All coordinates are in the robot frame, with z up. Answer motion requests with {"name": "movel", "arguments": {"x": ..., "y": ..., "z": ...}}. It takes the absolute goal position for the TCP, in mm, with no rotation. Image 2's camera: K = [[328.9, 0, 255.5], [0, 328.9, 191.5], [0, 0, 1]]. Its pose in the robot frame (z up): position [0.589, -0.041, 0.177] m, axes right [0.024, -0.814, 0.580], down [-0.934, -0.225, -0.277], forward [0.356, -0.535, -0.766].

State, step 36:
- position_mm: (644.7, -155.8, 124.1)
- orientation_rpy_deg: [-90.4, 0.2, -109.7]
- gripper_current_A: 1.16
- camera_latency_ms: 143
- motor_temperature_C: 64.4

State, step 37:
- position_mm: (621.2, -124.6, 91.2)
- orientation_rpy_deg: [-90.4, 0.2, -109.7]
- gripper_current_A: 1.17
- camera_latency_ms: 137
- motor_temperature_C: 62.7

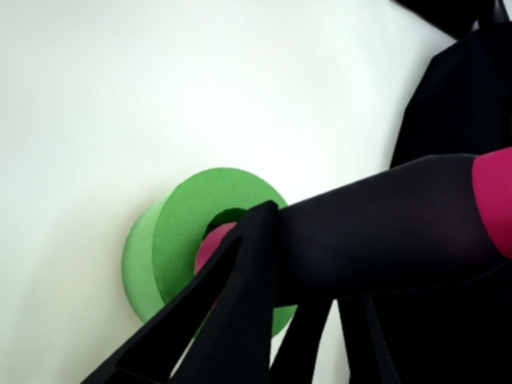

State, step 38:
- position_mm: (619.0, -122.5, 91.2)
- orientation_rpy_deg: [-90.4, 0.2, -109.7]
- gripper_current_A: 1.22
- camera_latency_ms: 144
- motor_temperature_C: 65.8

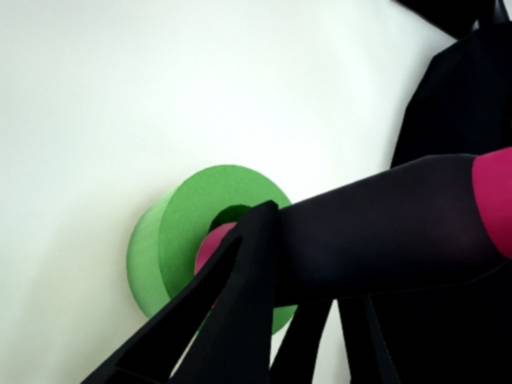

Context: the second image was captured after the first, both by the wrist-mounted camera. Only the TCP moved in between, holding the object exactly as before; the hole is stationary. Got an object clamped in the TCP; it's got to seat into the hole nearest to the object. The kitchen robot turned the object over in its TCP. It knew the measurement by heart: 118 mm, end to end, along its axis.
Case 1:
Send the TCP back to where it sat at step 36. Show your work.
Now at (619.0, -122.5, 91.2)
Move by (25.7, -33.3, 32.9)
x: 619.0 + 25.7 = 644.7
y: -122.5 - 33.3 = -155.8
z: 91.2 + 32.9 = 124.1
=> {"name": "movel", "arguments": {"x": 644.7, "y": -155.8, "z": 124.1}}
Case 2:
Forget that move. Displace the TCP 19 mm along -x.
{"name": "movel", "arguments": {"x": 600.0, "y": -122.5, "z": 91.2}}
